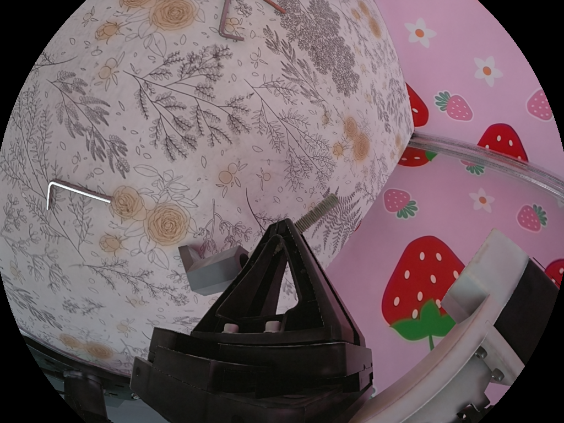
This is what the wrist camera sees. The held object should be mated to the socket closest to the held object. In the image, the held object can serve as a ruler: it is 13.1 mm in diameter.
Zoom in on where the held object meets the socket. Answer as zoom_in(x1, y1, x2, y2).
zoom_in(210, 180, 350, 320)
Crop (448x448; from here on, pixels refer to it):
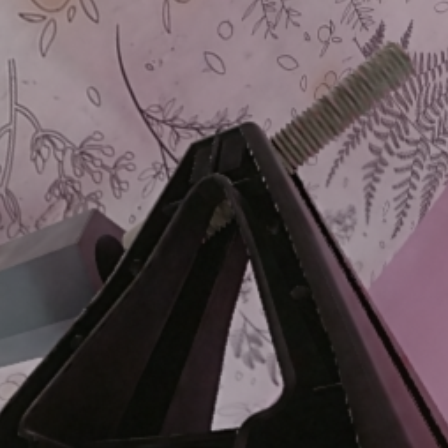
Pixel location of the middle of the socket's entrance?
(116, 268)
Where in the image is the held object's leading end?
(143, 263)
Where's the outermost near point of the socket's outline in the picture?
(99, 274)
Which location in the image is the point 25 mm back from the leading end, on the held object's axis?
(246, 183)
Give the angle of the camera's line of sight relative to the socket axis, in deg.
62
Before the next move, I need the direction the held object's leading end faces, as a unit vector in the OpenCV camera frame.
[-0.78, 0.63, 0.03]
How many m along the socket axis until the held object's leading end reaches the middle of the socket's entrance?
0.0107 m
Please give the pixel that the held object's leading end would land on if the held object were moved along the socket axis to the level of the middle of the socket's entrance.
(97, 278)
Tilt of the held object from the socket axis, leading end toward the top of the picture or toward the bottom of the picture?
Down
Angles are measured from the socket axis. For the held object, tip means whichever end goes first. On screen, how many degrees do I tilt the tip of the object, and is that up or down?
17°, up
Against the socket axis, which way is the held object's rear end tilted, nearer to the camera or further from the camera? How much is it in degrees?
8° further
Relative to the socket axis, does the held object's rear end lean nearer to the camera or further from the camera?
Further
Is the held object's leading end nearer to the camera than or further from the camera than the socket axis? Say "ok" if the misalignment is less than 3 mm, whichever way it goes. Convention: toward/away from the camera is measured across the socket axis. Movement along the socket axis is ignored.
Nearer
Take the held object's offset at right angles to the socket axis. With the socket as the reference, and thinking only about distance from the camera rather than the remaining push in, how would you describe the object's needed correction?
Further from the camera
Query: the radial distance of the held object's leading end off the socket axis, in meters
0.0087
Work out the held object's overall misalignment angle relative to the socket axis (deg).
19
